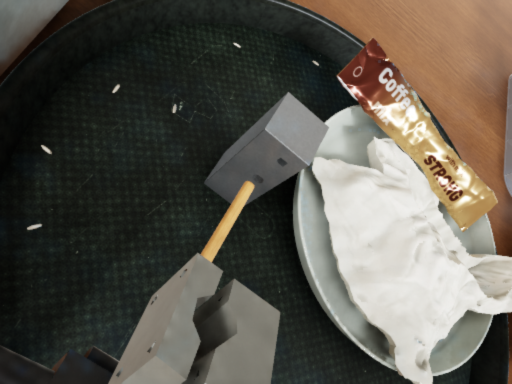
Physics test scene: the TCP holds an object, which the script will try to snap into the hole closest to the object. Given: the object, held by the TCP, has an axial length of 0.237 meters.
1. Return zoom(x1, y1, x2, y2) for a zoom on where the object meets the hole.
zoom(200, 130, 300, 230)
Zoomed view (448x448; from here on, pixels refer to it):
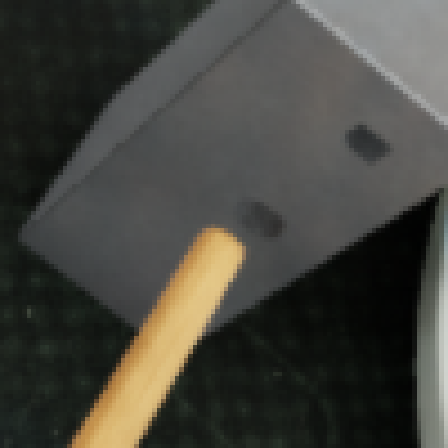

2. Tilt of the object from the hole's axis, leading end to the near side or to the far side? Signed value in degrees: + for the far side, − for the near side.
0

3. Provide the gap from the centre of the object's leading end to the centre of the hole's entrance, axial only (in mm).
9.1 mm

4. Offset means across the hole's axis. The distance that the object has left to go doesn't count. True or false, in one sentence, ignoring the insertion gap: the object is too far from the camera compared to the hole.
False, it is not too far from the camera.

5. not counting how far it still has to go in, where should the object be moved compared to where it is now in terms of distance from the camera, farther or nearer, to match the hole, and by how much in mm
farther, 7.1 mm

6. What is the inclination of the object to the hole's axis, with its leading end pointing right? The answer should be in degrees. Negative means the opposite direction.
-1

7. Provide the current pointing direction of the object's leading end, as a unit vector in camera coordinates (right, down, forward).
[0.43, -0.74, 0.52]

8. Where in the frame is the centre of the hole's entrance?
(259, 219)

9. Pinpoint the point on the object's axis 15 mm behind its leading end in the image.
(162, 346)

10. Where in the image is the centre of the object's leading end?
(224, 240)

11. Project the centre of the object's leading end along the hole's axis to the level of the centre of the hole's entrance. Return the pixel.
(261, 180)

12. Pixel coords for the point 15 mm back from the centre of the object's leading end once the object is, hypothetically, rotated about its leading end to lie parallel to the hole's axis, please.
(160, 346)

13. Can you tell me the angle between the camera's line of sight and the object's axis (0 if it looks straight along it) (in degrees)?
58°
